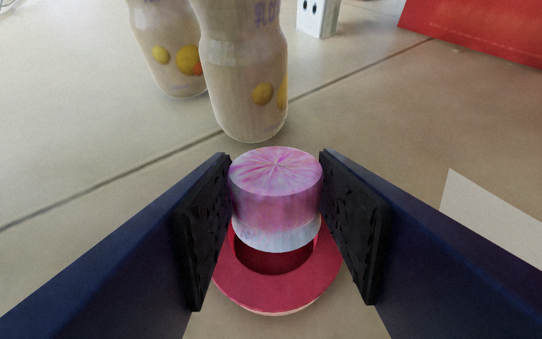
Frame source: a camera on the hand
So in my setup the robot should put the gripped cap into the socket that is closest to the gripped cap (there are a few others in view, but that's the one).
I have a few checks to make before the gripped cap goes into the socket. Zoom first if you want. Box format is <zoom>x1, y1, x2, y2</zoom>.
<zoom>180, 120, 390, 330</zoom>
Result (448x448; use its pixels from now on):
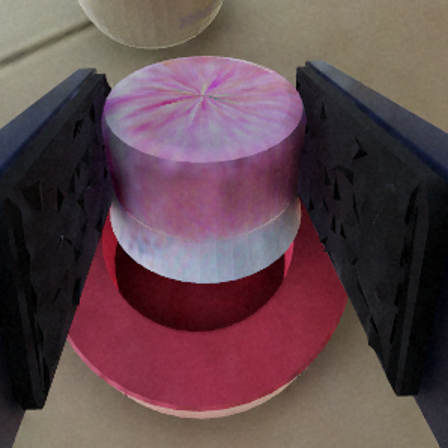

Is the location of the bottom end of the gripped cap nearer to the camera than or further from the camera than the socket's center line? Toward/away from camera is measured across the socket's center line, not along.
Further

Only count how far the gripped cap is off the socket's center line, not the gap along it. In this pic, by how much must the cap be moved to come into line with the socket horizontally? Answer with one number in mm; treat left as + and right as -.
+2.0 mm

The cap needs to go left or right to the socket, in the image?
Left

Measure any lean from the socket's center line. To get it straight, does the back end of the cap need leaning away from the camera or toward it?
Toward the camera

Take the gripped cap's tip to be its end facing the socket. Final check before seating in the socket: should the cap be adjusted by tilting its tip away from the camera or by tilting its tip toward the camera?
It should be adjusted by tilting its tip 19° away from the camera.

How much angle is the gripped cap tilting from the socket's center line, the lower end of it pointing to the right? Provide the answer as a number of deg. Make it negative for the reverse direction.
-2

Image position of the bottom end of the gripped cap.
(205, 200)

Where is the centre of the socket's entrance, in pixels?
(197, 226)

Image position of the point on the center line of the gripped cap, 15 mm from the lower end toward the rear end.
(204, 142)

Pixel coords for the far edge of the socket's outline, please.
(192, 146)

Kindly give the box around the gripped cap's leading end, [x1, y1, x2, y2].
[110, 143, 300, 283]

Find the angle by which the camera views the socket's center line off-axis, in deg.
23

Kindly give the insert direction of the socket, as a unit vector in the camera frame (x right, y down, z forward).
[0.04, 0.62, 0.78]

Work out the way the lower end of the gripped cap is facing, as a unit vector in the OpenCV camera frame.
[0.02, 0.84, 0.54]

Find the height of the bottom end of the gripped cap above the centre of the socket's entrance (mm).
8.6

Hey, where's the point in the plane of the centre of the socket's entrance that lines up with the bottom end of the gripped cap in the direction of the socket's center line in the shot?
(205, 218)
